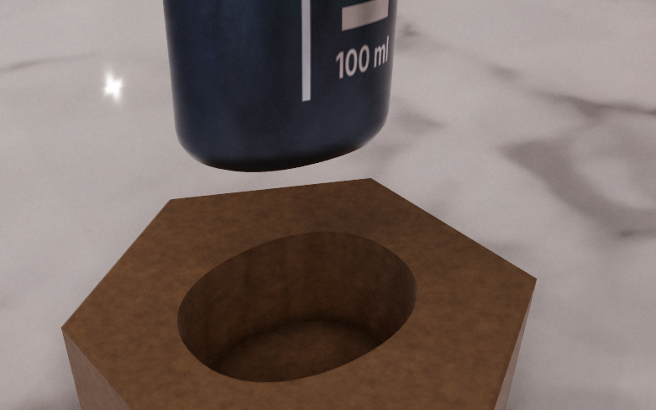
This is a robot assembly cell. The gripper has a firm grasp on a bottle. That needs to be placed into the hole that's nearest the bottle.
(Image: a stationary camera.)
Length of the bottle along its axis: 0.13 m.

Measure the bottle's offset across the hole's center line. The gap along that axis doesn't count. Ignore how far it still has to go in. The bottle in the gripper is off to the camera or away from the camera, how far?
Away from the camera, 18.4 mm.

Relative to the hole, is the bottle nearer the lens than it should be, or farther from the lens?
Farther

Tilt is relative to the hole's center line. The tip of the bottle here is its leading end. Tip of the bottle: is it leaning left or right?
Left.

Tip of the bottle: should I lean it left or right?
Right.

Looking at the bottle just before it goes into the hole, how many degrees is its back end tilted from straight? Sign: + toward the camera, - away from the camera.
-10°

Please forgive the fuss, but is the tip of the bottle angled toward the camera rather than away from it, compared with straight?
Yes

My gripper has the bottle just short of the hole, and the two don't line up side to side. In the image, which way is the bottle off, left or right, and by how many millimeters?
Left, 2.5 mm

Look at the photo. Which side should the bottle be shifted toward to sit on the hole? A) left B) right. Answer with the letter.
B

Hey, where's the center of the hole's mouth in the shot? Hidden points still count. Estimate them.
[297, 300]

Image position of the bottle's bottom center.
[281, 142]

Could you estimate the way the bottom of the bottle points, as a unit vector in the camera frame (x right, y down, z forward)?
[0.05, 0.84, 0.53]

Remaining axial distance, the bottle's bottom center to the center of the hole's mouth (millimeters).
20.0 mm

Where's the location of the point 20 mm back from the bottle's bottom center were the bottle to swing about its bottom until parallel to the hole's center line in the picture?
[280, 29]

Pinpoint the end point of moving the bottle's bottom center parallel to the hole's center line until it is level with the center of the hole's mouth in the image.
[282, 236]

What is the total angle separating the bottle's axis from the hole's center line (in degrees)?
11°
